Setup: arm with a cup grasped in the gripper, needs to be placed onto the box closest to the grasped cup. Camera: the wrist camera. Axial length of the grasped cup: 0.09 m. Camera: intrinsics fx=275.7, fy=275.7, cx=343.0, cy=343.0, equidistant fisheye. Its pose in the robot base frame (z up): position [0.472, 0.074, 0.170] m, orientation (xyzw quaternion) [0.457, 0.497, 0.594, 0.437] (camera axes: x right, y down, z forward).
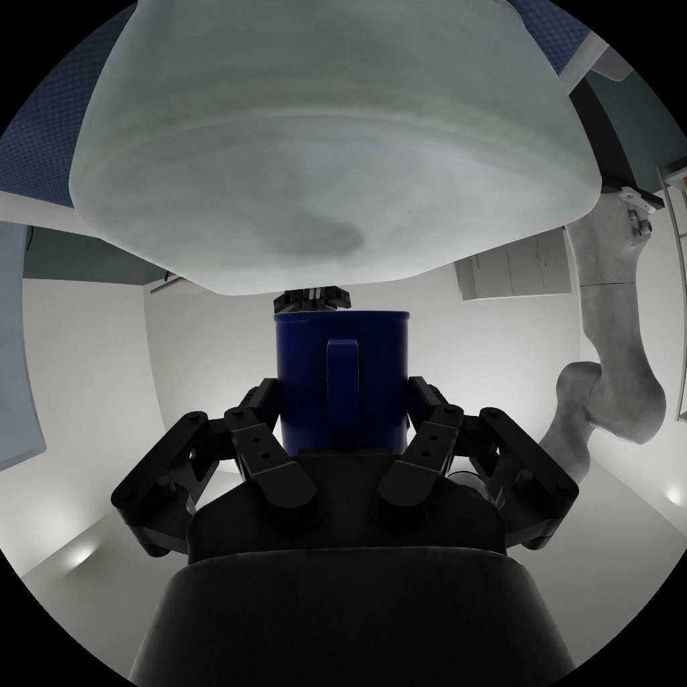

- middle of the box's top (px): [338, 261]
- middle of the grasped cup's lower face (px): [341, 312]
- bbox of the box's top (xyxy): [26, 208, 620, 298]
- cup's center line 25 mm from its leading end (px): [342, 357]
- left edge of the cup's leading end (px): [275, 313]
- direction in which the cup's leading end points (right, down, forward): [-0.01, -1.00, -0.10]
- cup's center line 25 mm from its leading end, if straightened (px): [346, 357]
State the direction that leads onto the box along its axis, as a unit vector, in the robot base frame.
[0.00, 0.00, -1.00]
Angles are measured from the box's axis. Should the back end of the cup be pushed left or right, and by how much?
Right, 5.4°
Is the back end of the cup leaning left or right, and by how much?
Left, 5.4°
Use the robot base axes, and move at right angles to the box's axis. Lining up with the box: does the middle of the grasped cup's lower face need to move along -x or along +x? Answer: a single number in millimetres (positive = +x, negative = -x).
+7.1
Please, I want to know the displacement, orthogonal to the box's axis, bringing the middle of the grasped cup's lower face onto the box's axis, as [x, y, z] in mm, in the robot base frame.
[7.1, 2.7, 0.0]
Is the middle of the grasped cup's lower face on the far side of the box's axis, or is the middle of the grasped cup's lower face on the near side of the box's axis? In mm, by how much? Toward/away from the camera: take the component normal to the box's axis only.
Unclear from this view: somewhere between 14.0 mm to the near side and 2.0 mm to the near side. A closer look or another angle would help.
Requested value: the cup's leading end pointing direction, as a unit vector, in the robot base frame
[-0.03, 0.09, -1.00]
